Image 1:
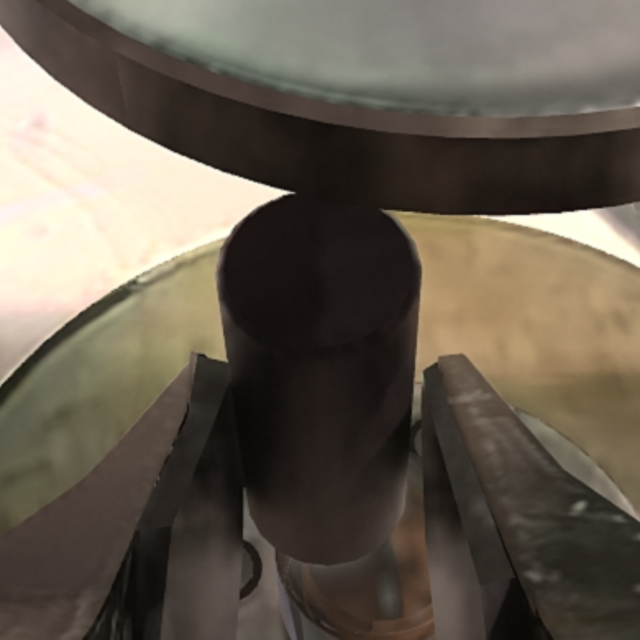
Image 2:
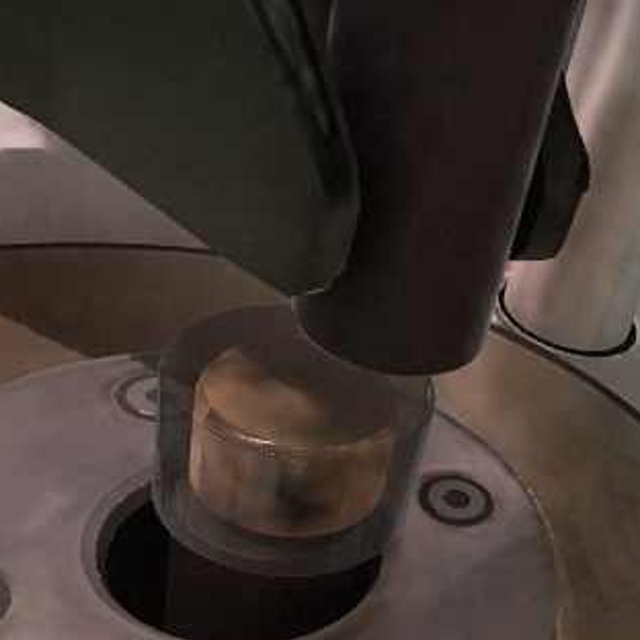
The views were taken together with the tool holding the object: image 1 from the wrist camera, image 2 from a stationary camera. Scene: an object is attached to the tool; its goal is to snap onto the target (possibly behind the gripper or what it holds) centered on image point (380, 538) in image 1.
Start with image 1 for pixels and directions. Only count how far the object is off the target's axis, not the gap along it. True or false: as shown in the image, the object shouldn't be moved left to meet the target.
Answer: True

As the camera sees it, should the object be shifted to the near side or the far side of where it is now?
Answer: the near side

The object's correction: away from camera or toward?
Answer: Toward the camera.

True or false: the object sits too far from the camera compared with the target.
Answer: True
